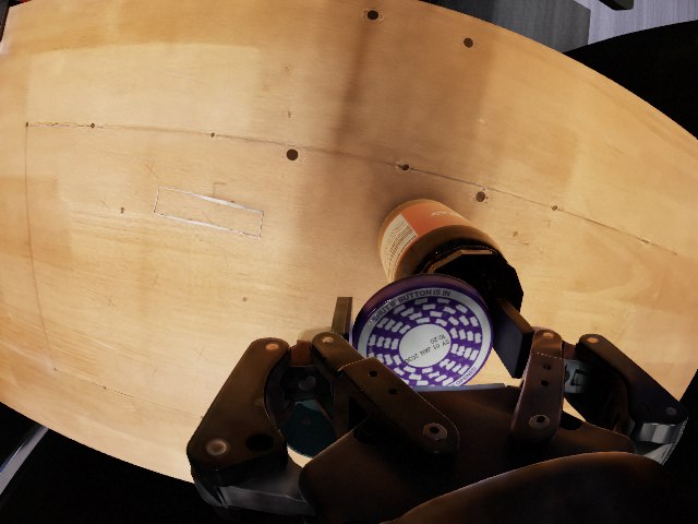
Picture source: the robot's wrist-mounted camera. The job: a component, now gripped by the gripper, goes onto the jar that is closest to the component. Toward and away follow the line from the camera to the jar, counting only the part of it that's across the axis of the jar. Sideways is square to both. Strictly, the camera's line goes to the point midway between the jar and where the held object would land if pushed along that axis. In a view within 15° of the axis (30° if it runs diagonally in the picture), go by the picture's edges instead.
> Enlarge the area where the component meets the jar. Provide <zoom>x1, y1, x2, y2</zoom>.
<zoom>280, 70, 680, 470</zoom>
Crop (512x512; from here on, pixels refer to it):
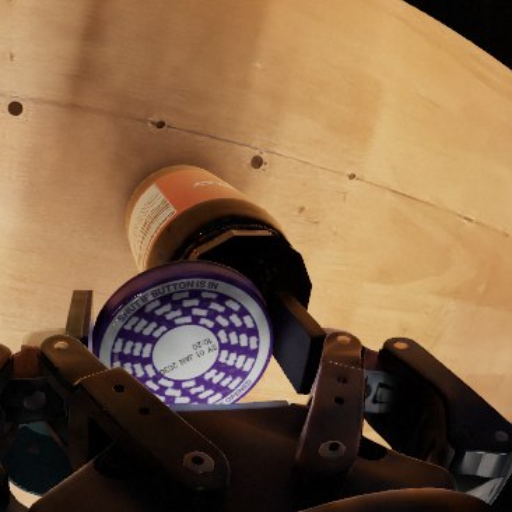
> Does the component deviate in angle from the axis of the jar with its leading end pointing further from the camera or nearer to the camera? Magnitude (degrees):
2° nearer
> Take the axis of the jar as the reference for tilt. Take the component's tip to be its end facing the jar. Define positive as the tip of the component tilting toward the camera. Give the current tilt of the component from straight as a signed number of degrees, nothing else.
2
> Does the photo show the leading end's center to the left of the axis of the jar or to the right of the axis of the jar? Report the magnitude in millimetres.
28 mm left
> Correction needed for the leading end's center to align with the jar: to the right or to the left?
Right
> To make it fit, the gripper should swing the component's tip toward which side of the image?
Left
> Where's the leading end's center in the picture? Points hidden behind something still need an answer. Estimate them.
(182, 342)
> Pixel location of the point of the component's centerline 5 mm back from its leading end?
(185, 350)
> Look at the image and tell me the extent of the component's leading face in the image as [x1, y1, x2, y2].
[91, 259, 269, 409]
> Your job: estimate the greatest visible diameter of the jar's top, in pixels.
149
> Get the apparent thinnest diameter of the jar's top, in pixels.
123
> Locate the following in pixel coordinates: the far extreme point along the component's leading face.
(217, 398)
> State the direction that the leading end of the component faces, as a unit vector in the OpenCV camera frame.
[0.02, -0.37, 0.93]
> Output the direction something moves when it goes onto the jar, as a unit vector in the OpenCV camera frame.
[-0.02, -0.32, 0.95]
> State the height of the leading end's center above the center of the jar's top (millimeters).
13
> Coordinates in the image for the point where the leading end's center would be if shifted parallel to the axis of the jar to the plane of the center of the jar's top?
(176, 326)
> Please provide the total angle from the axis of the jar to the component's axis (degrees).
4
